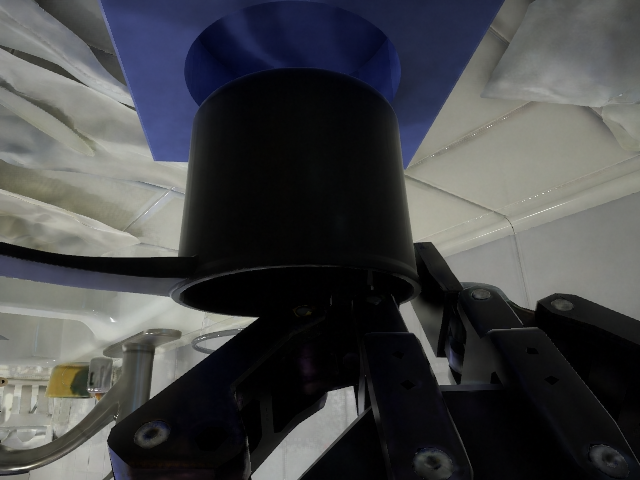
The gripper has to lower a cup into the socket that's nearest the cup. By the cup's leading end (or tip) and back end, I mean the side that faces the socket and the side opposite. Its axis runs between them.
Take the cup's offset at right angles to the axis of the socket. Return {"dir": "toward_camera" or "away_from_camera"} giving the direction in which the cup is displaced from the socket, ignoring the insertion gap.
{"dir": "away_from_camera"}

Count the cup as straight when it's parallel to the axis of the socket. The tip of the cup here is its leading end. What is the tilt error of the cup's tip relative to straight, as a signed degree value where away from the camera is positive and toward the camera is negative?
-2°

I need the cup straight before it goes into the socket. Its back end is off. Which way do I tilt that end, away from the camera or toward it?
Toward the camera.
